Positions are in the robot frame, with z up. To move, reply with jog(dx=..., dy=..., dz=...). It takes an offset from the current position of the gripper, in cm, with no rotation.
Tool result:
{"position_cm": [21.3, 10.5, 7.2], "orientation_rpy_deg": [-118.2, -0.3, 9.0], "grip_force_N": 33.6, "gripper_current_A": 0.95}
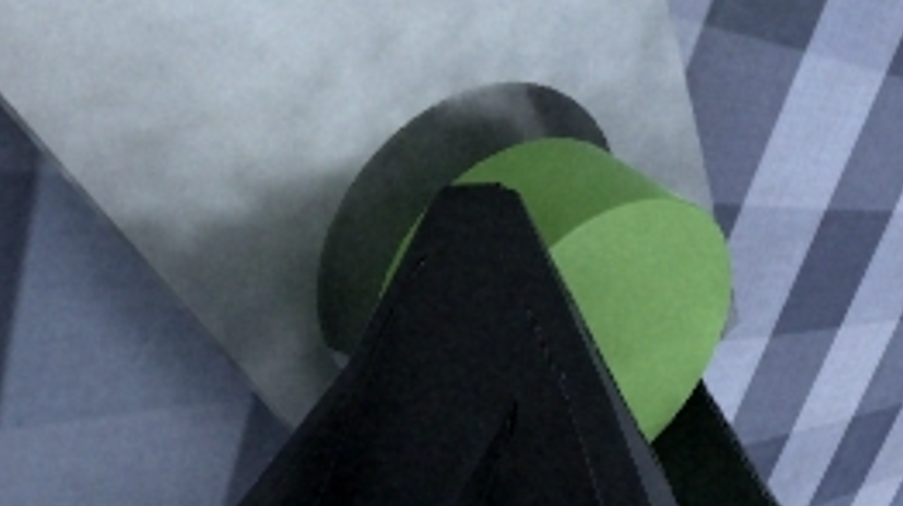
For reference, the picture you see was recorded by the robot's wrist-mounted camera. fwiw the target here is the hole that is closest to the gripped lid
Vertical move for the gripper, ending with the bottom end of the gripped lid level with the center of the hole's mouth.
jog(dx=0.0, dy=0.0, dz=-0.4)
